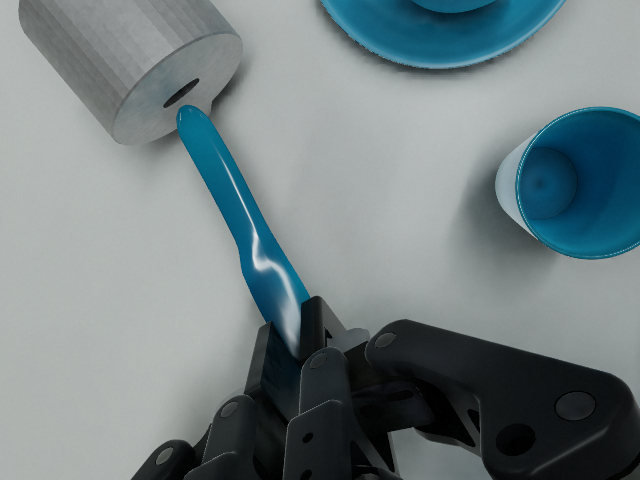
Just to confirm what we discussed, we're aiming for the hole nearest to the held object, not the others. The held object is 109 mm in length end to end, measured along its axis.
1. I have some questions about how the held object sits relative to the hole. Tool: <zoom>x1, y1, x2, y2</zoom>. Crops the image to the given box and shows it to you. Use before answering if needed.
<zoom>110, 60, 310, 260</zoom>
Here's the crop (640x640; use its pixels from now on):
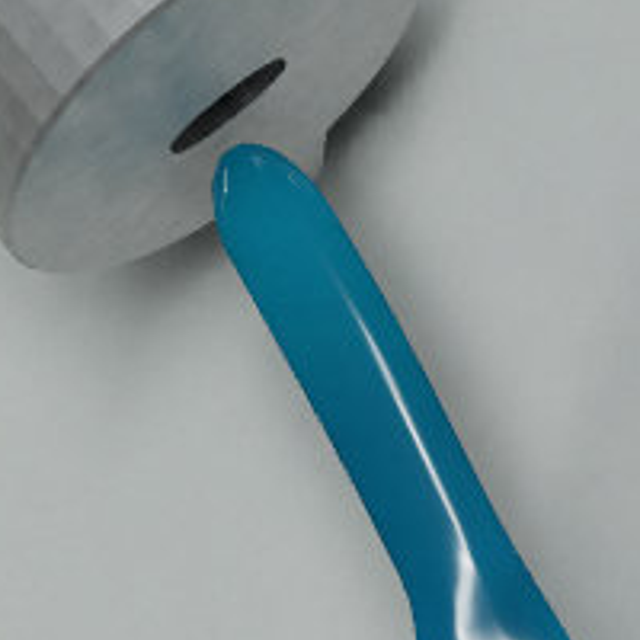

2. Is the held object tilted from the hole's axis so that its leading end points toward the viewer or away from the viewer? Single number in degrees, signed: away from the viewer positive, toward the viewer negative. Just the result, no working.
+1

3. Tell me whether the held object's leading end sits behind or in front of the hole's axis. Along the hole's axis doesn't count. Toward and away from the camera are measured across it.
behind

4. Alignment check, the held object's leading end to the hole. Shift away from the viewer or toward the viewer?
toward

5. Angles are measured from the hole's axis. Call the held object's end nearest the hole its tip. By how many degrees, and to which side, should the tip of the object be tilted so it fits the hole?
12° to the left
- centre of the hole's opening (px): [228, 106]
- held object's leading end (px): [235, 149]
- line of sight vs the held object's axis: 70°
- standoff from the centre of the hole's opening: 2.3 mm
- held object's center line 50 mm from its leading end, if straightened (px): [546, 520]
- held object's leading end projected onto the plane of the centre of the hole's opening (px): [221, 132]
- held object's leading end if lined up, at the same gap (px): [243, 123]
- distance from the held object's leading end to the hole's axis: 4.9 mm
